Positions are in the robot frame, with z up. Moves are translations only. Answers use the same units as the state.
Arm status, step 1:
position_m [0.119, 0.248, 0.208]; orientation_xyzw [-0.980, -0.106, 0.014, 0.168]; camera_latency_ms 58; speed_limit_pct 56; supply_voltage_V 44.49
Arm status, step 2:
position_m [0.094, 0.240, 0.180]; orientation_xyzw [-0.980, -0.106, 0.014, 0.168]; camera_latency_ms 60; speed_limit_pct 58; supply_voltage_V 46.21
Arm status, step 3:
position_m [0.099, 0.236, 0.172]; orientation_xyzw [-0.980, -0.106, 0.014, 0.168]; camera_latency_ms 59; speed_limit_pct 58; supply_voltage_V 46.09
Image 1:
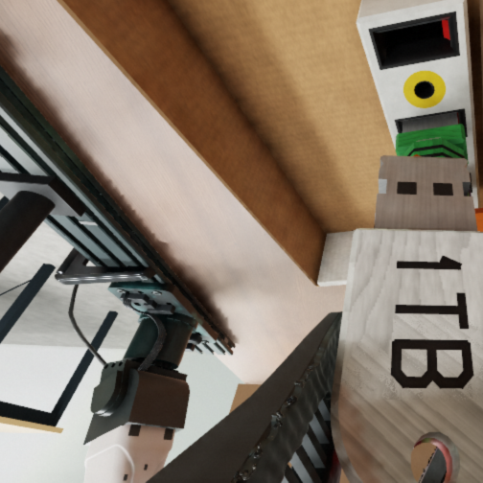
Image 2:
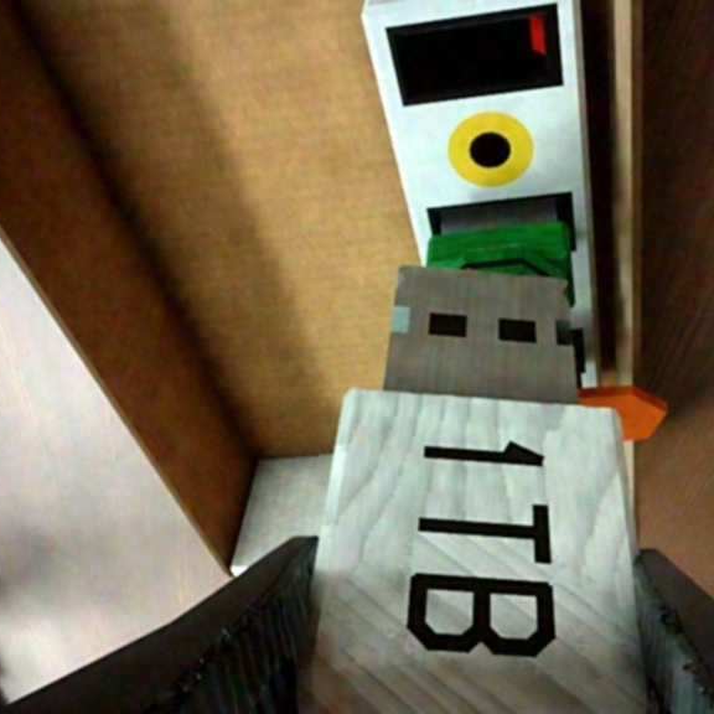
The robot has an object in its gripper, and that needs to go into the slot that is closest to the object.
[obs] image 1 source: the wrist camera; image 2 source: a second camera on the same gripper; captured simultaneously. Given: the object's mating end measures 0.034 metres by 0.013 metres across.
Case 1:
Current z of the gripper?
0.172
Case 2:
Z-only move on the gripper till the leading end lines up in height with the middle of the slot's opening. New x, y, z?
[0.099, 0.236, 0.099]
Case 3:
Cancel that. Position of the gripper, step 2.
[0.094, 0.240, 0.180]
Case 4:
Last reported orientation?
[-0.980, -0.106, 0.014, 0.168]
